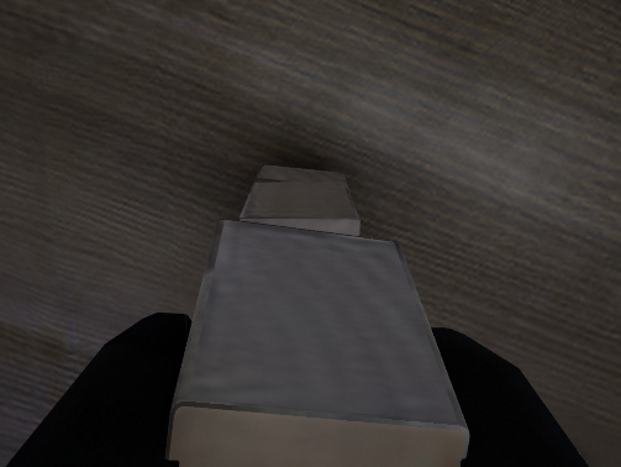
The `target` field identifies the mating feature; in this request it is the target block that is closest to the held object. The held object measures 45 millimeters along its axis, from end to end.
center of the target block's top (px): (299, 270)
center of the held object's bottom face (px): (300, 296)
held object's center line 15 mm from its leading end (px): (297, 368)
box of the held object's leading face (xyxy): [212, 215, 402, 363]
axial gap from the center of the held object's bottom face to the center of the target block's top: 31.4 mm
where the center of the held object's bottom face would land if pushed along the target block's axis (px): (303, 227)
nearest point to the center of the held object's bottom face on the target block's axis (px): (294, 353)
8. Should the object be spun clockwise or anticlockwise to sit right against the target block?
anticlockwise
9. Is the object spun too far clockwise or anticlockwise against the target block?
clockwise
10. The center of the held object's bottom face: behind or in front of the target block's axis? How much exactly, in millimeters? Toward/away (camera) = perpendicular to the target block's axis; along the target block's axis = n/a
12.0 mm in front
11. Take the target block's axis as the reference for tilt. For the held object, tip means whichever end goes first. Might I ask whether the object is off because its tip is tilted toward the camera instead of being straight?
Yes
